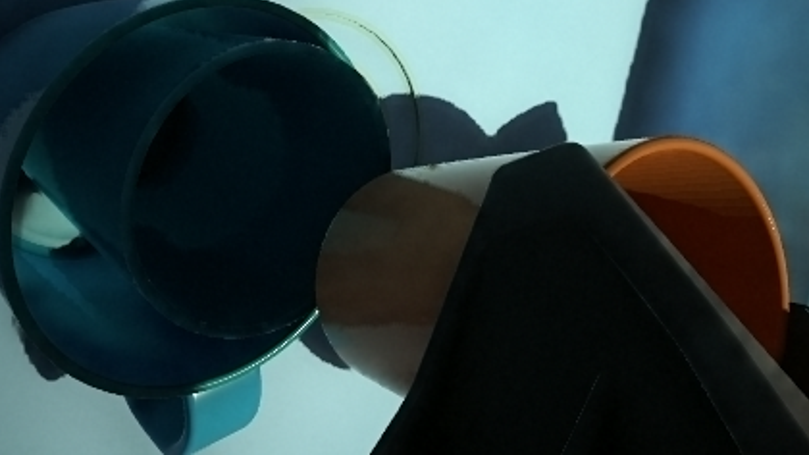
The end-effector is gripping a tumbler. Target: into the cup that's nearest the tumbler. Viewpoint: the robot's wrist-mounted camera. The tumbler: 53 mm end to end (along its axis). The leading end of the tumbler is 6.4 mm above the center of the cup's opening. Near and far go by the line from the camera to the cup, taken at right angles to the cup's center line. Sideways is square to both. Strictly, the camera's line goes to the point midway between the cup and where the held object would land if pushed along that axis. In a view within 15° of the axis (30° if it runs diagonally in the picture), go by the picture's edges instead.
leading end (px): (404, 274)
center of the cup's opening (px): (270, 191)
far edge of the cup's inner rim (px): (366, 238)
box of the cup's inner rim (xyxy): [135, 53, 383, 328]
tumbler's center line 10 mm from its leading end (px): (446, 281)
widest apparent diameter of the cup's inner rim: 290 px
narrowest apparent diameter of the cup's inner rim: 231 px
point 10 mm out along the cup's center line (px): (312, 210)
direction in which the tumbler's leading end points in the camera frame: [-0.67, 0.05, 0.74]
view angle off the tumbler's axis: 35.5°
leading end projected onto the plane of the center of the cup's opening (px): (377, 261)
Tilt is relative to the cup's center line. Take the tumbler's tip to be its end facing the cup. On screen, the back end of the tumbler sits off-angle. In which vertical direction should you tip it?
Down
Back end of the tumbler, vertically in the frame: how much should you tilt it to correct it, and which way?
9.2°, down
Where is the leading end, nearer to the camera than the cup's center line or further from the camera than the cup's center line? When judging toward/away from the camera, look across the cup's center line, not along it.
further
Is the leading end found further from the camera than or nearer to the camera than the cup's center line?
further
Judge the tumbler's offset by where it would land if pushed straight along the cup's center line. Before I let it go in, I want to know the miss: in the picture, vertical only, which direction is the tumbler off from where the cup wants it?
Down
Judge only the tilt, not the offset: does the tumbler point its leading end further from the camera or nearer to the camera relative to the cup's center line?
further
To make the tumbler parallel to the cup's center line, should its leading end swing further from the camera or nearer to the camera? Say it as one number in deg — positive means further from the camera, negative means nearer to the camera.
-8.8
